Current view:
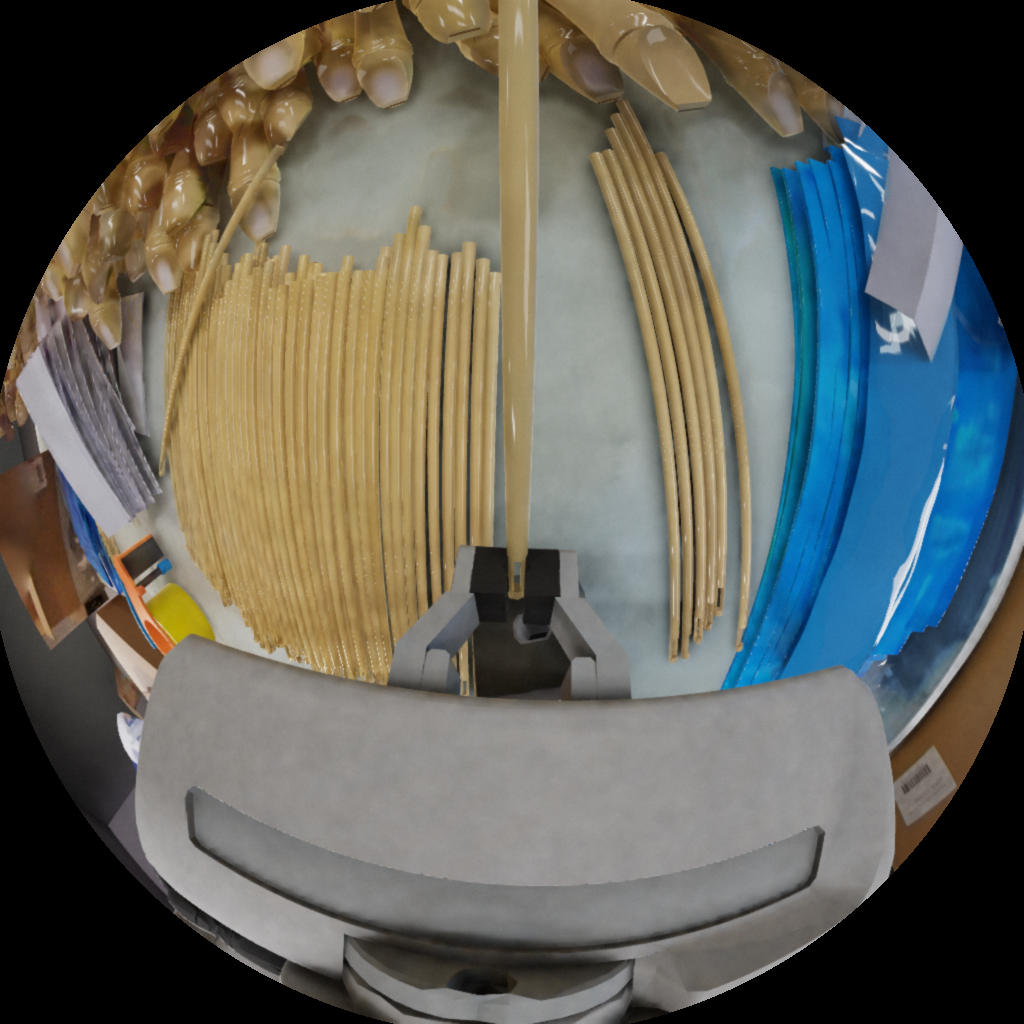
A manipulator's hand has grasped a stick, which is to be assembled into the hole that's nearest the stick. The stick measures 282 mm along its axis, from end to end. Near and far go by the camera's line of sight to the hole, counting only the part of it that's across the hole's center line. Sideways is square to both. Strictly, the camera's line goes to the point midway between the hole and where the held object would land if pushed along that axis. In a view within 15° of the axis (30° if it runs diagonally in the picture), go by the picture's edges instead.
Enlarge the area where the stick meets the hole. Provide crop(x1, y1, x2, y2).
crop(430, 520, 600, 690)
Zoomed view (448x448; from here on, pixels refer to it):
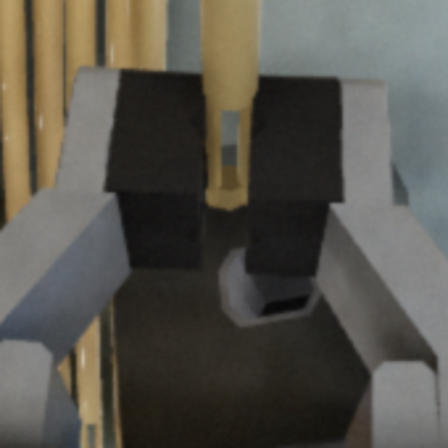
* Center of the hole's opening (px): [269, 281]
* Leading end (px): [228, 197]
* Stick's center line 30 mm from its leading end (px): [230, 39]
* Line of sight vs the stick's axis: 32°
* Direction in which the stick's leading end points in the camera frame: [0.00, 0.71, 0.71]
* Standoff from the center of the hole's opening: 1.5 cm
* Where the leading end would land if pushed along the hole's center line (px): [253, 242]
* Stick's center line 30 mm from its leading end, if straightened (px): [161, 73]
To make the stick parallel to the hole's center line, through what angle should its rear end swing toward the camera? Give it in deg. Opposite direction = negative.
1
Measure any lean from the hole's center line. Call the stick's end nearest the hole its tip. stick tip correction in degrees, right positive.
15
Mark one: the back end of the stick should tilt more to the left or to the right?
left
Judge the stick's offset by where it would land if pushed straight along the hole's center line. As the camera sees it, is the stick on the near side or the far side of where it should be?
the far side
